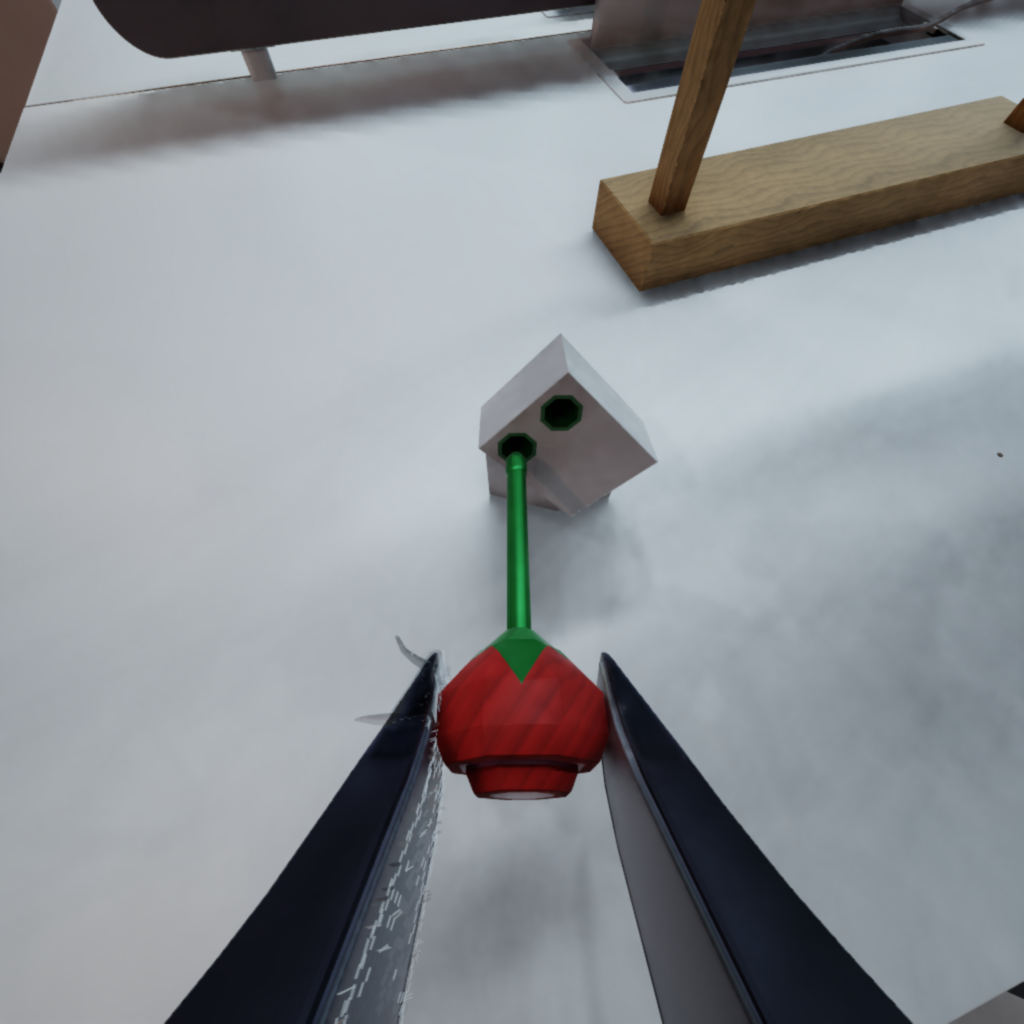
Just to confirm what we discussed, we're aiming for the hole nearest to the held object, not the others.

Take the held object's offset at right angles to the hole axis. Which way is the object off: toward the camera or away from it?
Toward the camera, 1.7 mm.

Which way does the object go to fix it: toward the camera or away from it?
Away from the camera, 1.7 mm.

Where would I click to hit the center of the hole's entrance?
(517, 448)

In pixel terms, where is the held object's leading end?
(515, 454)

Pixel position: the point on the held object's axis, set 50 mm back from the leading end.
(518, 611)

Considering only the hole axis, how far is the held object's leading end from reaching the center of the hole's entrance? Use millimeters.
4.5 mm

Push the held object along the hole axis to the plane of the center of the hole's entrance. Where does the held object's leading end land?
(515, 444)

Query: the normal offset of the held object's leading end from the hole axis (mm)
1.7 mm
